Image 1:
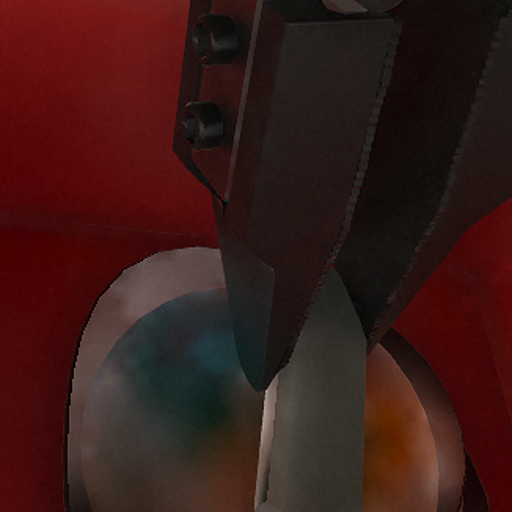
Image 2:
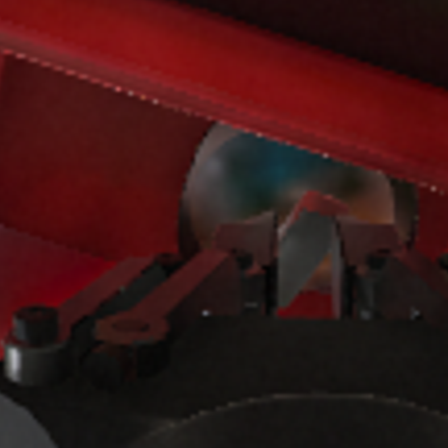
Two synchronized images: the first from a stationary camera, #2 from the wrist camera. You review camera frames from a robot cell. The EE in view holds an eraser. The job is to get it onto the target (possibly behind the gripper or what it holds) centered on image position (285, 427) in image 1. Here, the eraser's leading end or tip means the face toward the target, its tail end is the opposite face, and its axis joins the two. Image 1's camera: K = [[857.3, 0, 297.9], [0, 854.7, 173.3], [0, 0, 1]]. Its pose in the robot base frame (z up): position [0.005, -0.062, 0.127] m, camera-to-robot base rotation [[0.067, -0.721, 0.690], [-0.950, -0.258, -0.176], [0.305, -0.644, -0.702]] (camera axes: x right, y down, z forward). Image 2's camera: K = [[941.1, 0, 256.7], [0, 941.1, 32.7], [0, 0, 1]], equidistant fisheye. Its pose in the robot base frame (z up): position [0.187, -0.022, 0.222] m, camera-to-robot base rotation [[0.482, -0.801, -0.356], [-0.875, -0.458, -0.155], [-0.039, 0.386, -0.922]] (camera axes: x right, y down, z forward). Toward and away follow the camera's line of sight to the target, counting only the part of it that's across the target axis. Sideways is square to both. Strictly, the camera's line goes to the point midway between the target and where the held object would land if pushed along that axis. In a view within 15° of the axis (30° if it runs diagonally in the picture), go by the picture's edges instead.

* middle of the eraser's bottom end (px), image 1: (303, 402)
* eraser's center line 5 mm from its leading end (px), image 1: (316, 390)
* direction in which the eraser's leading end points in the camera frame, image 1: [-0.35, 0.53, 0.77]
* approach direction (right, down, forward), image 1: [-0.31, 0.64, 0.70]
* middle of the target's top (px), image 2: (297, 219)
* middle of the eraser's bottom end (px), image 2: (296, 239)
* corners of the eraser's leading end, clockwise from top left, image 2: (308, 184), (351, 202), (286, 288), (245, 273)
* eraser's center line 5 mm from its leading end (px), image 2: (296, 252)
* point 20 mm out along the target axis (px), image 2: (297, 264)
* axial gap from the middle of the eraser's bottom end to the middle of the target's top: 8.8 mm
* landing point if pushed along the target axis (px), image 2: (296, 220)
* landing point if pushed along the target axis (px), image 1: (285, 429)
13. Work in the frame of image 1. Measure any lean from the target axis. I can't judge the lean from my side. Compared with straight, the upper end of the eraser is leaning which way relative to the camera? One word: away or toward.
toward
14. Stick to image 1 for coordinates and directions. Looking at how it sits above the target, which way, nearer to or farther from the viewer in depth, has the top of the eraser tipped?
Toward the viewer
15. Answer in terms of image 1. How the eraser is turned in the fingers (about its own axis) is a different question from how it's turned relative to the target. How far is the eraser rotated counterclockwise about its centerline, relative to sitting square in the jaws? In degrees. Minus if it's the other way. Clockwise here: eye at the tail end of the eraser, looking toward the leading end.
-27
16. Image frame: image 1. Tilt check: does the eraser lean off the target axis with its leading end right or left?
left
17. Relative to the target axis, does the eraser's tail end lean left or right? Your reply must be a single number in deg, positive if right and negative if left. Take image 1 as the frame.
+6
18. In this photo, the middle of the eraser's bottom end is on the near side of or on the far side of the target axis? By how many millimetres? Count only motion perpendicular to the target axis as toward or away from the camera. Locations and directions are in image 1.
near side, 0.2 mm
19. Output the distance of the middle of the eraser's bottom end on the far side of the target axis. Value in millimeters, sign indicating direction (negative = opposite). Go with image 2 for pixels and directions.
+0.2
